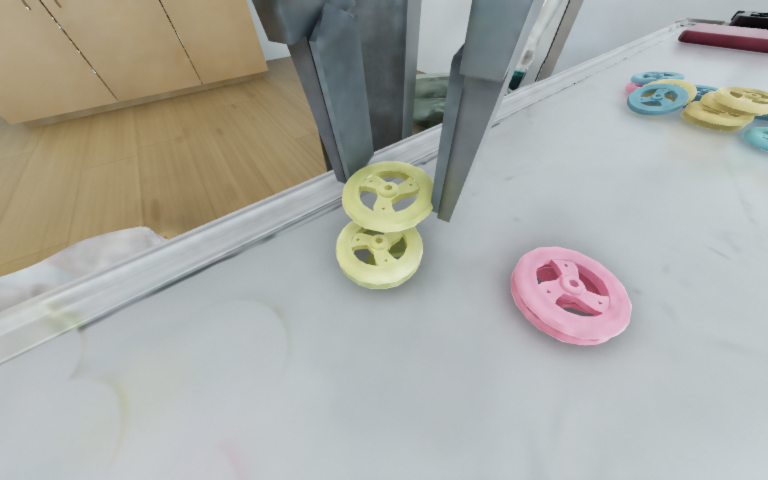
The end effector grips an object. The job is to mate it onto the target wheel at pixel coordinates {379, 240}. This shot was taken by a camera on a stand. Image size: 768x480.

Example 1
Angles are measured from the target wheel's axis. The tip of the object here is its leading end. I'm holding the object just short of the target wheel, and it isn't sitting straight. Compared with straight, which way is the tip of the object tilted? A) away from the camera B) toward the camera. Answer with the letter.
A
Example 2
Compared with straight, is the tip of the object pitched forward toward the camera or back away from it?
The tip is pitched back away from the camera.
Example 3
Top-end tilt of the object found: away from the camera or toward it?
The top end is tilted 5° toward the camera.
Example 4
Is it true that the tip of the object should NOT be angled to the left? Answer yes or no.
no
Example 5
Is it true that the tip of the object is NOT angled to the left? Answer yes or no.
yes
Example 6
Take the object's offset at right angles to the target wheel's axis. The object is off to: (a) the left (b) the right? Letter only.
b
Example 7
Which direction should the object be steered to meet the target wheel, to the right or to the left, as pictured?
It should be steered to the left.
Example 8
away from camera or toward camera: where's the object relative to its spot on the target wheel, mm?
away from camera, 9.0 mm
